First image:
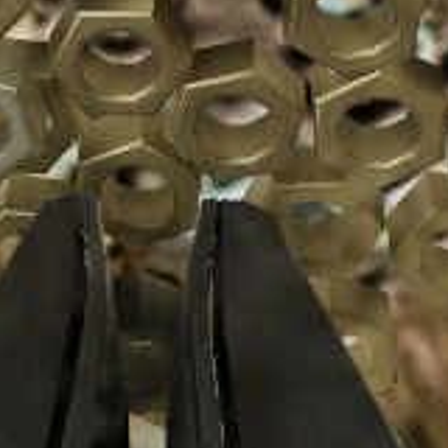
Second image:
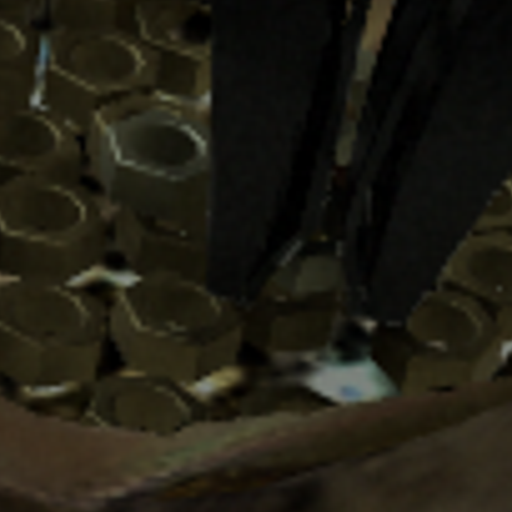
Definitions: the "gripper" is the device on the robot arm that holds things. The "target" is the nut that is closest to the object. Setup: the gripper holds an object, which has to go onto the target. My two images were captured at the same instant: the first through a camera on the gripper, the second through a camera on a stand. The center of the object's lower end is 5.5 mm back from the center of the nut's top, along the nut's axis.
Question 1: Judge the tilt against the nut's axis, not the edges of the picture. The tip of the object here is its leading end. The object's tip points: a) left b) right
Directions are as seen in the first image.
a

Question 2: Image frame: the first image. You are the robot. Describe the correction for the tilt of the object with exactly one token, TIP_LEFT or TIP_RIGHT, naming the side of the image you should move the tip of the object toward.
TIP_RIGHT

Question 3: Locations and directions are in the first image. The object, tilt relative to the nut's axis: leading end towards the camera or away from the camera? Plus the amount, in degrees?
Towards, 7°

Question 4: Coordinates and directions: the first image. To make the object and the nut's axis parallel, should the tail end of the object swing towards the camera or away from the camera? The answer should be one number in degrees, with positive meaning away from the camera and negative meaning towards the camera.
-7

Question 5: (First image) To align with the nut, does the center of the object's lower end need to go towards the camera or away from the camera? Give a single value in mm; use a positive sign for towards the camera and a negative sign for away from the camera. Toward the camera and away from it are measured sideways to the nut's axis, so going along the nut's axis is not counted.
+4.3

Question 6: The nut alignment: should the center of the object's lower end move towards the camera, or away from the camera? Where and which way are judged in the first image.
Towards

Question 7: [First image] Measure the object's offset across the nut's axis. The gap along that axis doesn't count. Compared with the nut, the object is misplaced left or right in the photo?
Right
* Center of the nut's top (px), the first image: (137, 198)
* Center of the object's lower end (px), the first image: (140, 316)
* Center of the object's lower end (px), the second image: (300, 252)
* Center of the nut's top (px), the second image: (285, 276)
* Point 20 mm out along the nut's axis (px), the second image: (335, 46)
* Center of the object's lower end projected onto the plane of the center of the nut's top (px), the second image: (287, 314)
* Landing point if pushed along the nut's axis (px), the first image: (145, 252)

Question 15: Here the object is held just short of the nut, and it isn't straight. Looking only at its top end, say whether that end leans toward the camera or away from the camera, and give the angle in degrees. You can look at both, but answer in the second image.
Toward the camera, 7°

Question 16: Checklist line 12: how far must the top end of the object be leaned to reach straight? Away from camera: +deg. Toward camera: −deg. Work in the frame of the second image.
7°
